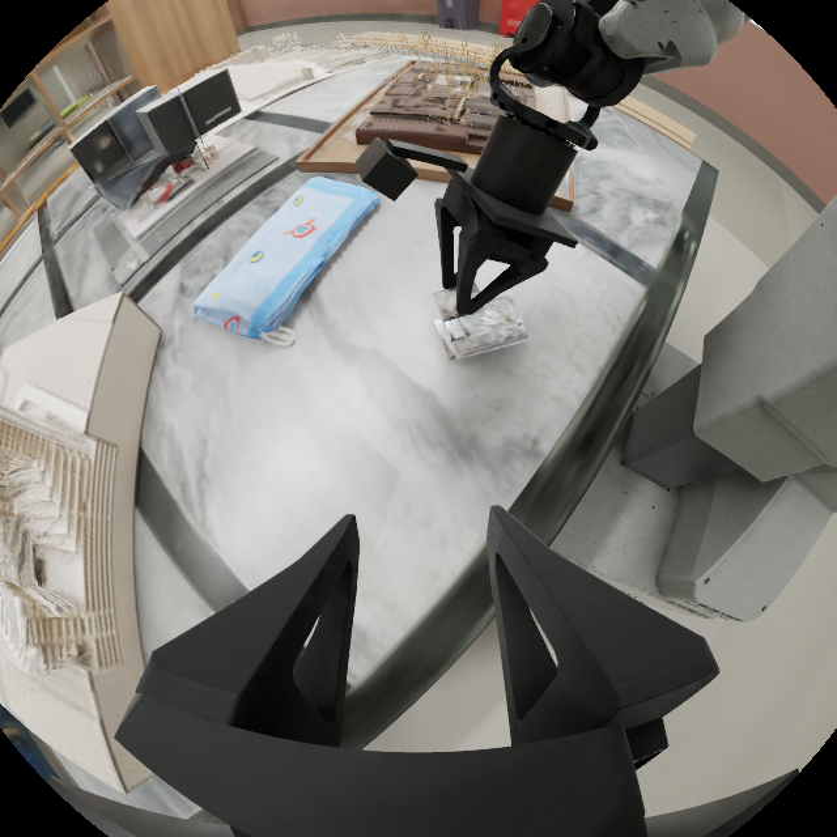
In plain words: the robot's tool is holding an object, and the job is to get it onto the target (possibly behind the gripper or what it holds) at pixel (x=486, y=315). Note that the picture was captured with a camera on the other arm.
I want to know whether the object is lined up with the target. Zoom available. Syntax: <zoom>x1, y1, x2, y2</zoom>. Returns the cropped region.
<zoom>370, 200, 560, 390</zoom>
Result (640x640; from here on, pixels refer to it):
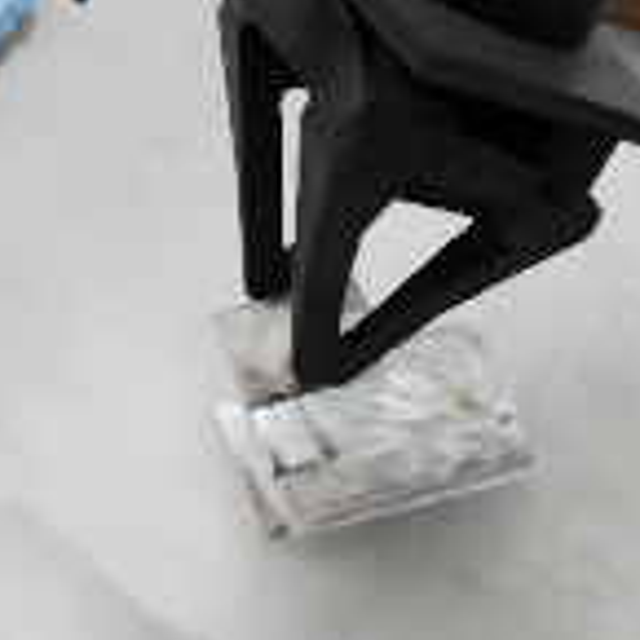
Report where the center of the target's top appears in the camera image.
(393, 391)
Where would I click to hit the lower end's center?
(303, 352)
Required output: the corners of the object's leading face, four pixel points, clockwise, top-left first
(217, 337), (355, 296), (394, 369), (247, 412)
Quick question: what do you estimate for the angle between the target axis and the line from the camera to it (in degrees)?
36.0°
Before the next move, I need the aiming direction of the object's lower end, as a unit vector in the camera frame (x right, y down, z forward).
[0.22, 0.47, 0.86]
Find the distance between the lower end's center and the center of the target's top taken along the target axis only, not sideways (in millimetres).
26.4 mm
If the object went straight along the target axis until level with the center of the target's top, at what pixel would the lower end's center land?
(296, 409)
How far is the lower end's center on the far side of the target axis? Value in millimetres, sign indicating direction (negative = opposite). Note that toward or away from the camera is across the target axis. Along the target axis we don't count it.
-12.6
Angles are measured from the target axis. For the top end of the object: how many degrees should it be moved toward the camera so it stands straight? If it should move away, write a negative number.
+7.4°
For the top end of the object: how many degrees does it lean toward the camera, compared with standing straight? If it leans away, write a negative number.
-7.4°
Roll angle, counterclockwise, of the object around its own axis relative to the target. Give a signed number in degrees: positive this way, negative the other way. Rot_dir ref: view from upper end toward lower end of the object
-2.6
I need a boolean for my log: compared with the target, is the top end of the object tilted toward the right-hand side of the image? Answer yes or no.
no
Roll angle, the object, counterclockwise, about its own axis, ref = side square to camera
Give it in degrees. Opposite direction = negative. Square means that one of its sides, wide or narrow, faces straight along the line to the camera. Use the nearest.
10.1
